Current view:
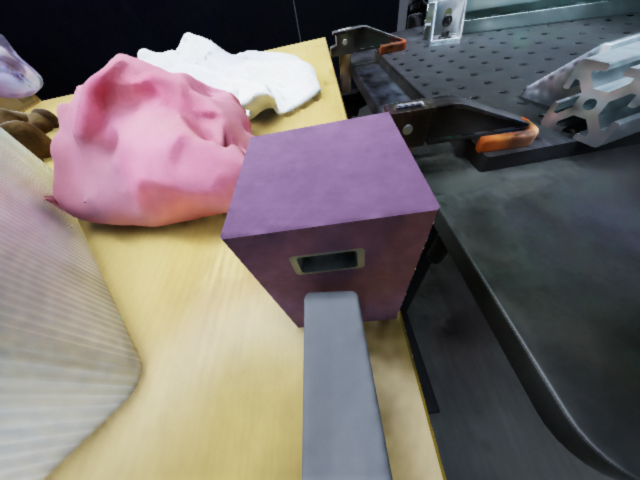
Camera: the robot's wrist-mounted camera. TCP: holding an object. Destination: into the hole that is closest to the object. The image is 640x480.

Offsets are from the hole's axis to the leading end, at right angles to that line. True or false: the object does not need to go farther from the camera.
True

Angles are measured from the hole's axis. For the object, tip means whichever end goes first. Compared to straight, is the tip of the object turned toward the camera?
No
